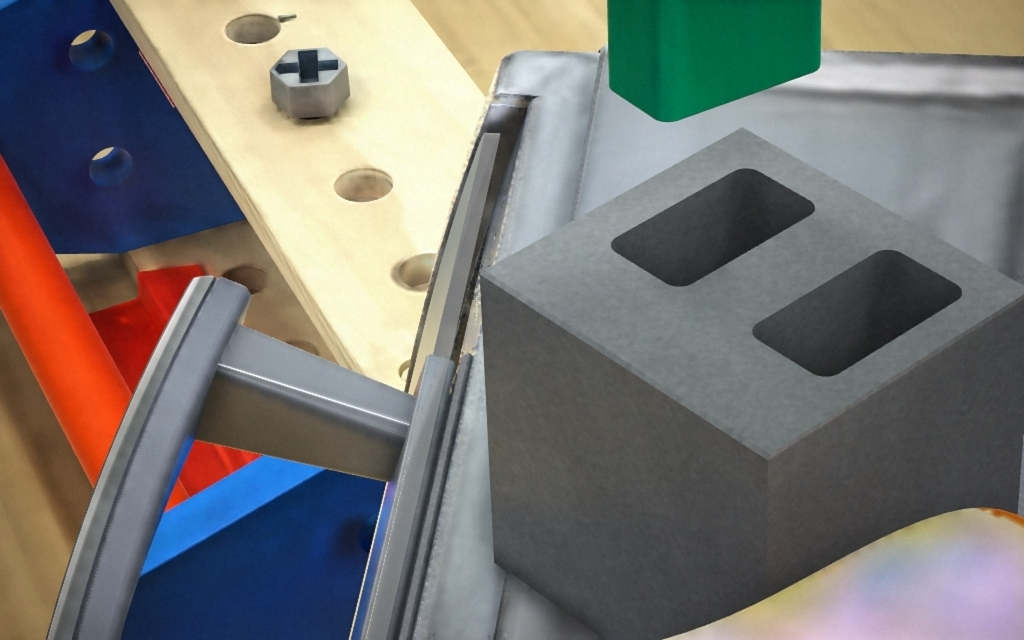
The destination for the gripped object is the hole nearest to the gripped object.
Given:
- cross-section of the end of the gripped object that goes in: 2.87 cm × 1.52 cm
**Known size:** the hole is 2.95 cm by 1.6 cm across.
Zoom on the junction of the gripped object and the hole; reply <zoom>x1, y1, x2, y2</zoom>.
<zoom>490, 0, 1000, 510</zoom>
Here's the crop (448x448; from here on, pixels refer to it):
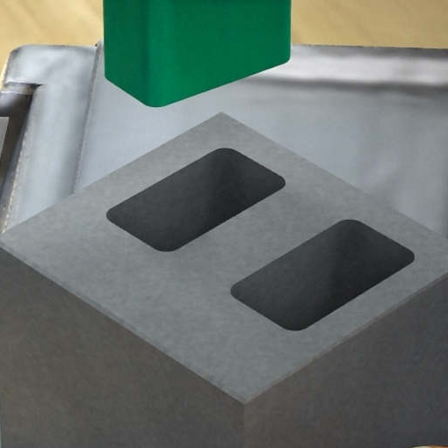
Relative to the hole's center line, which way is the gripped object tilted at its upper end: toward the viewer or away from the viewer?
Away
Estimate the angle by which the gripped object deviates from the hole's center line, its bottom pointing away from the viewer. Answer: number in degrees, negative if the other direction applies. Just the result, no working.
-5
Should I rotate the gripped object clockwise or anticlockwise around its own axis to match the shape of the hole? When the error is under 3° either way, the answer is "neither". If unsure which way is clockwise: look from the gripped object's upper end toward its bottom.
Anticlockwise
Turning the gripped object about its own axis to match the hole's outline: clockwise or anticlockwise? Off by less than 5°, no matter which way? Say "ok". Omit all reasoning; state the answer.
Anticlockwise
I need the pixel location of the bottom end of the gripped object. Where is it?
[197, 68]
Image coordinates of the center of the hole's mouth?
[196, 198]
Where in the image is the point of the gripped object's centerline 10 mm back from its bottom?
[197, 12]
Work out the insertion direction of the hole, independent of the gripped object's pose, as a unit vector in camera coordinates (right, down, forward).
[0.03, 0.80, 0.60]
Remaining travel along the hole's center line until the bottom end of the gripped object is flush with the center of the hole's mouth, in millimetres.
26.1 mm
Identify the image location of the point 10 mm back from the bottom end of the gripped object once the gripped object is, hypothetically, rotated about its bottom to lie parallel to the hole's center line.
[197, 15]
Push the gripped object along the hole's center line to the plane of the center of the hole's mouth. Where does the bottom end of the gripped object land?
[197, 198]
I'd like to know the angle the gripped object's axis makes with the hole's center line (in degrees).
5°
